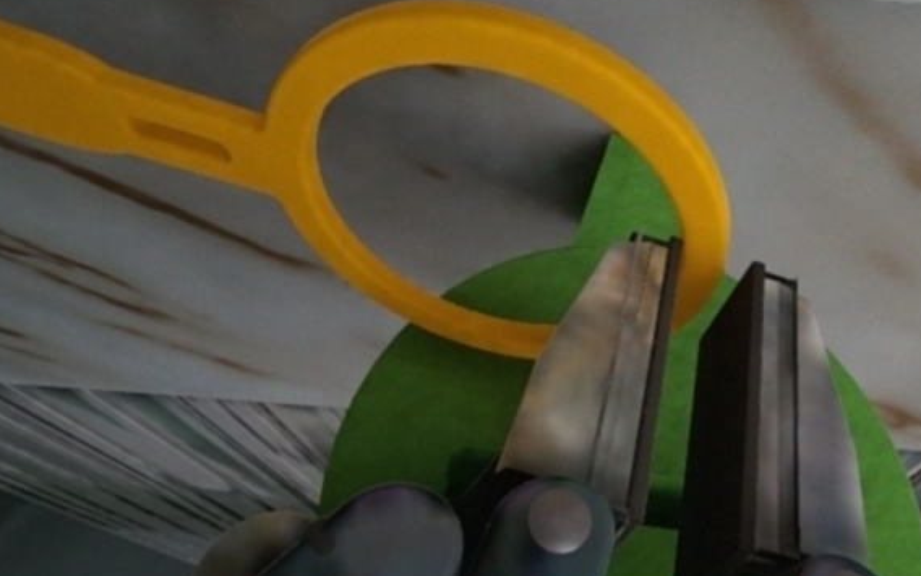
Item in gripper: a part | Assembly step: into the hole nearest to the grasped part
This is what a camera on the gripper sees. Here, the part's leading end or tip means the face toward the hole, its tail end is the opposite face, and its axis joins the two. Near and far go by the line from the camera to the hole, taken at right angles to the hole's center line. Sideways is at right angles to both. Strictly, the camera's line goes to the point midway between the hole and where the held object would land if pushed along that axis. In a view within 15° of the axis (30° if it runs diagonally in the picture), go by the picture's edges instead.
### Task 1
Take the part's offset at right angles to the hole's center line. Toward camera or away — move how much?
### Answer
11.0 mm toward the camera.
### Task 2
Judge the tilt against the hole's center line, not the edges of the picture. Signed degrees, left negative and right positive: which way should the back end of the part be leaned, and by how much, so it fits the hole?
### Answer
+2°
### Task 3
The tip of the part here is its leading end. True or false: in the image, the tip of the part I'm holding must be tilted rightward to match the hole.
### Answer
False
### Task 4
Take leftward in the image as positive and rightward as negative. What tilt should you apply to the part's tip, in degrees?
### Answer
2°
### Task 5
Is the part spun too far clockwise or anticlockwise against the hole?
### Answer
clockwise
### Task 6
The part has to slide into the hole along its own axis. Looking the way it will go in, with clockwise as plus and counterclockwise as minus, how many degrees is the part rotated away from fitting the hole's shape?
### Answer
+8°
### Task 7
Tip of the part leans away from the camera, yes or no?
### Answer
No
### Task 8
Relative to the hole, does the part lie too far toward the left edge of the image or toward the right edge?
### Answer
It lies too far toward the left edge.
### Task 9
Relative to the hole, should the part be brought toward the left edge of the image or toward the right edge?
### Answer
It should be brought toward the right edge.
